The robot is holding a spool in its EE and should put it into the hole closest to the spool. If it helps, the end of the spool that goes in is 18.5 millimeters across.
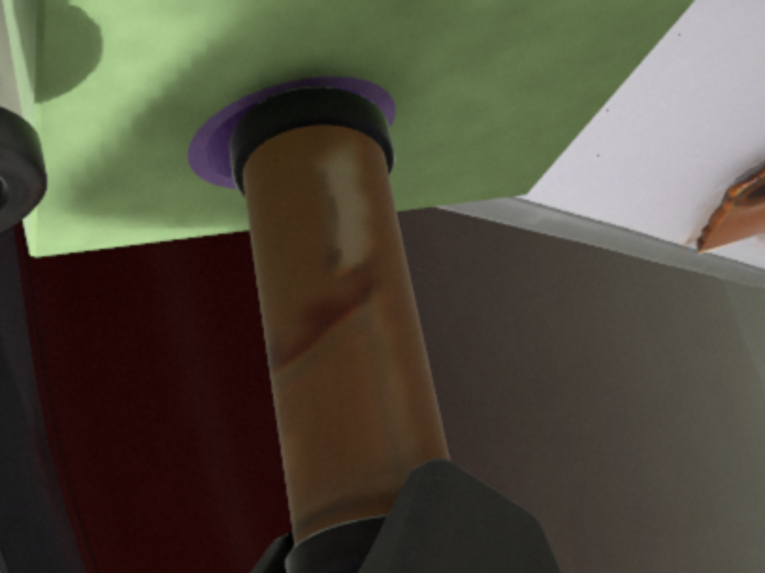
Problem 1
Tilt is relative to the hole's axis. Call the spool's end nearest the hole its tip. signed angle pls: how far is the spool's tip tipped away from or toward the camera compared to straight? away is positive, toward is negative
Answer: +12°

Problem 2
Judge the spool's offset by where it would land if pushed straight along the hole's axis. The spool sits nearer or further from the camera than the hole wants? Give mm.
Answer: Nearer, 4.1 mm.

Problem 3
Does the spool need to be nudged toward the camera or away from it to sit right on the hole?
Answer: Away from it

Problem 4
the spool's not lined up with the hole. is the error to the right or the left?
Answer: to the right

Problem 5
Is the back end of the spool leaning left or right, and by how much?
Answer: Left, 7°

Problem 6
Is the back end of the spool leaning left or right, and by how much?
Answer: Left, 7°

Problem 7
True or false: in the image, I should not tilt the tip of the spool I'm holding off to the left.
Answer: False
